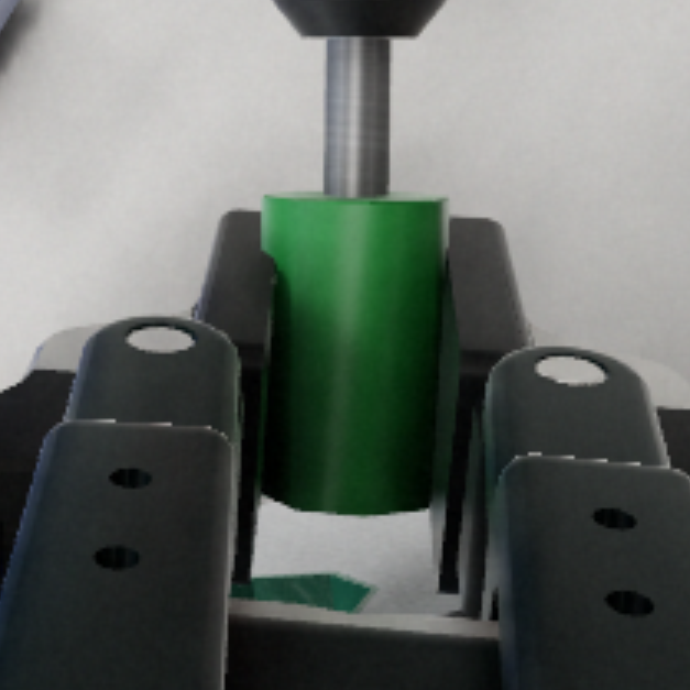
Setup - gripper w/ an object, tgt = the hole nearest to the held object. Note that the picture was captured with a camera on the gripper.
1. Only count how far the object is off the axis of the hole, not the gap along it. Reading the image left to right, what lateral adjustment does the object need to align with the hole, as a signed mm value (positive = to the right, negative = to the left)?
-10.2 mm
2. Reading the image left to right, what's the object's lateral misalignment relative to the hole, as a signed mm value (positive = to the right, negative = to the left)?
+10.2 mm
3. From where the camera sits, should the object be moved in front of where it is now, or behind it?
behind
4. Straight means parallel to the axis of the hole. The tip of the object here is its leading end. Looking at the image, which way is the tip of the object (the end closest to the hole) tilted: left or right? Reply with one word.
left
